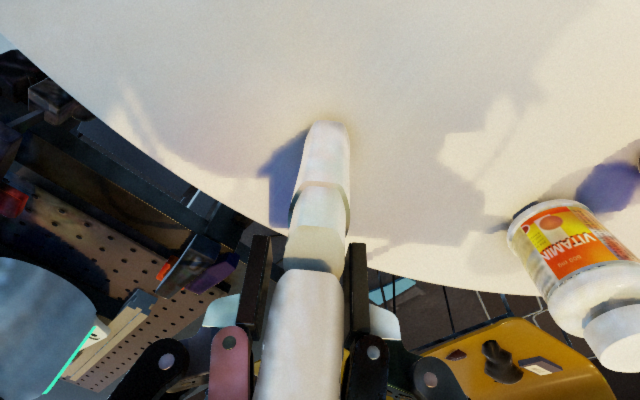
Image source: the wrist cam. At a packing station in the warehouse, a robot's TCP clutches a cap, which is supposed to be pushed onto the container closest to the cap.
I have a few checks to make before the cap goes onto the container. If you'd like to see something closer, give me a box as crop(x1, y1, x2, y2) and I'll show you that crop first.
crop(190, 150, 440, 400)
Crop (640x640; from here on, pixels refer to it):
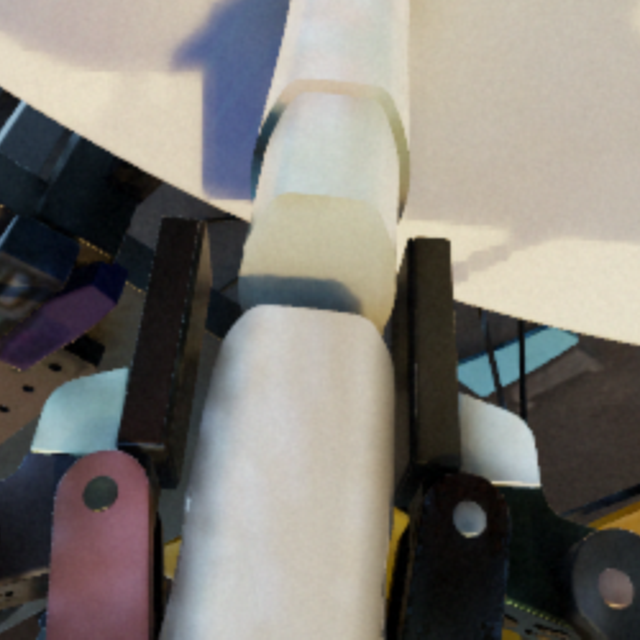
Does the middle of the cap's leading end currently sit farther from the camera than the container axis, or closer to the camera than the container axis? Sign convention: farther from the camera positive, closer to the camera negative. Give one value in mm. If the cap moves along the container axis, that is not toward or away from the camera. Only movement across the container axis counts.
15.8
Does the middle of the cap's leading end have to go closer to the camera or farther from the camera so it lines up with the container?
Closer
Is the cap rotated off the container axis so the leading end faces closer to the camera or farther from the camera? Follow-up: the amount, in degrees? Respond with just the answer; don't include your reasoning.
Closer, 10°
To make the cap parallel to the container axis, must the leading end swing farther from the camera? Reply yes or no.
Yes
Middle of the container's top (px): (317, 292)
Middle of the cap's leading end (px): (303, 383)
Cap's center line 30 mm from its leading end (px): (279, 591)
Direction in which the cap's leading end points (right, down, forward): [0.08, -0.70, 0.70]
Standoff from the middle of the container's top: 5.4 mm
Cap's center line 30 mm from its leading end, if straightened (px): (281, 577)
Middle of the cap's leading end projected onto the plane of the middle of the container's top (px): (306, 356)
